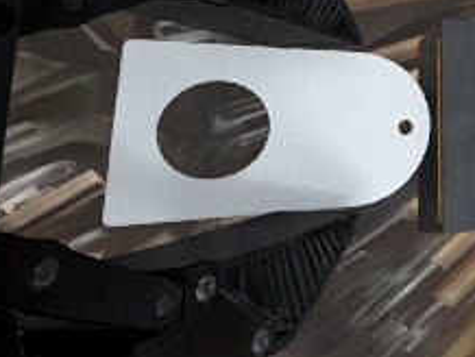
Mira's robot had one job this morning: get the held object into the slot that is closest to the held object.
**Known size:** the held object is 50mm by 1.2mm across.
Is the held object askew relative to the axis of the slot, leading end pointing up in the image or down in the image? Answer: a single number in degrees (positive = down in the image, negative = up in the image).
0

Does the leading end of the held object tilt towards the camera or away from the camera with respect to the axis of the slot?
away

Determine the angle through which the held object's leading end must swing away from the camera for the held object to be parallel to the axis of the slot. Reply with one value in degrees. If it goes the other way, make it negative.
-4

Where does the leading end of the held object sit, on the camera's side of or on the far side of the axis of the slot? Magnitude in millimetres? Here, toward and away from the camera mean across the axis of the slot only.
Hard to tell from this view: somewhere between 3.0 mm to the camera's side and 8.0 mm to the far side. I'd look again from closer, or from another side.

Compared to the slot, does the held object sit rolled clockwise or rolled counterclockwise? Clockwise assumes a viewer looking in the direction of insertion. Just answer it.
clockwise
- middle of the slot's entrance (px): (439, 126)
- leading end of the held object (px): (429, 127)
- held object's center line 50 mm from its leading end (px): (271, 128)
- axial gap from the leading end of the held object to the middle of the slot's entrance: 2.4 mm
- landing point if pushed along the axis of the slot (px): (436, 127)
